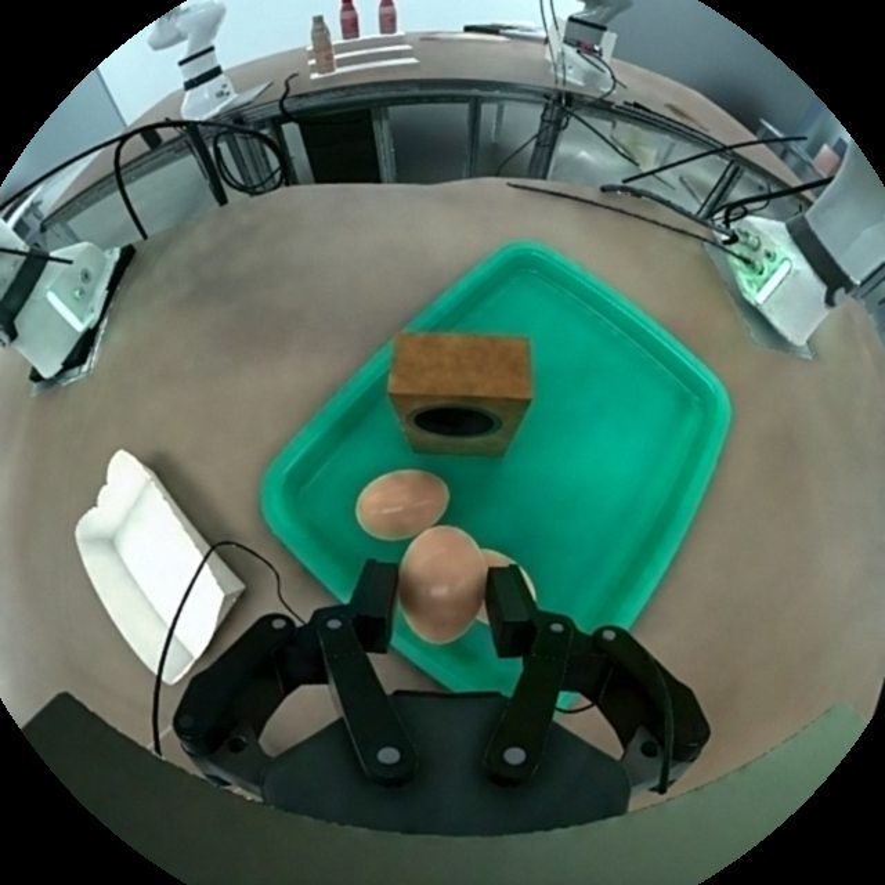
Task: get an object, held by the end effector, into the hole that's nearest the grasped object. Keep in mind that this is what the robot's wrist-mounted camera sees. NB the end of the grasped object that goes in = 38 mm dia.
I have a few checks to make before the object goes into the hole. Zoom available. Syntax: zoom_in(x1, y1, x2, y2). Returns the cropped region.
zoom_in(240, 360, 620, 740)
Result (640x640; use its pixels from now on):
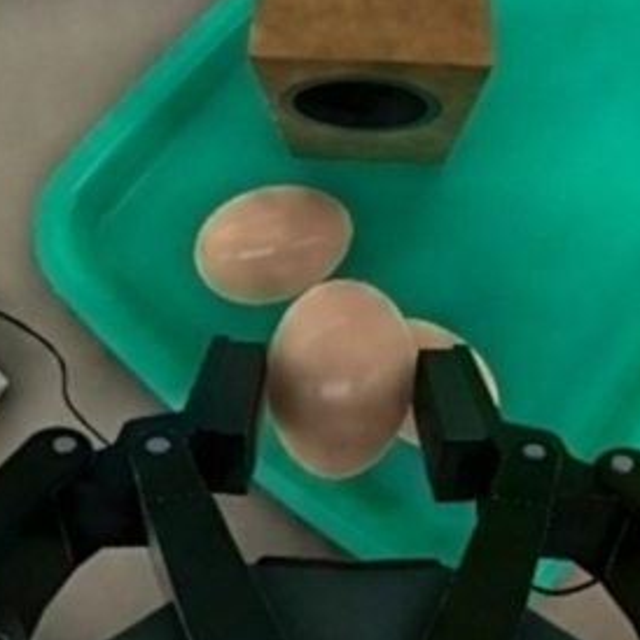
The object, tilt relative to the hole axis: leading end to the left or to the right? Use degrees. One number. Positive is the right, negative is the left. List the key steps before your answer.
Leading end at (348,279)
50 mm back along its center line: (334,445)
If it were straight, that would be at (338,450)
The difference has a component of 4.0 px to the left
At about 3.49 px/mm, that's 4.0 / 3.49 = 1.1 mm
Its rear end leans asin(1.1 / 50) = 1° that way, so its leading end points to the right
Answer: 1
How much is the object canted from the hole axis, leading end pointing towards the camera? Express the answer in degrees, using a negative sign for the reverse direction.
6
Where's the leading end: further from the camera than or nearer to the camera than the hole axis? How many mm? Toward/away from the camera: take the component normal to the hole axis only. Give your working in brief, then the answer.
Leading end at (348,279), hole at (360,107)
Gap along the axis ≈ 53.4 mm
Pushed straight in, it lands at (358,104)
Its miss has a component of 3.1 px nearer to the camera
Scale that way ≈ 1.12 px/mm
Offset = 3.1 / 1.12 = 2.8 mm
Answer: 2.8 mm nearer
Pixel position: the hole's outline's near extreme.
(361,81)
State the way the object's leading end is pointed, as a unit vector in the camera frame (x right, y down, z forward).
[0.08, -0.98, 0.18]
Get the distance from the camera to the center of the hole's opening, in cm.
18.5 cm
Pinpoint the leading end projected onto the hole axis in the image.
(351,280)
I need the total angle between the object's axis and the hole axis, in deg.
7
